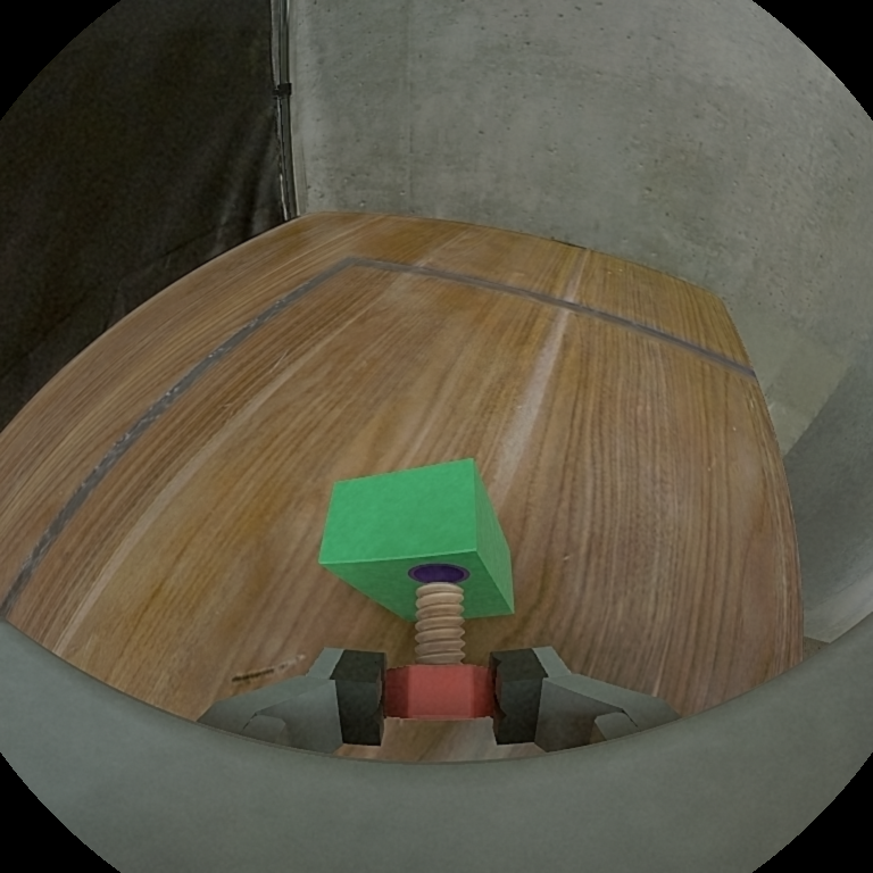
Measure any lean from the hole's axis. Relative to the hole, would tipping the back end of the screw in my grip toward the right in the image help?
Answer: No
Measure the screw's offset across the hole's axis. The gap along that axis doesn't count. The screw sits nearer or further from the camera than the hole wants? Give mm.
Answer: Nearer, 10.0 mm.
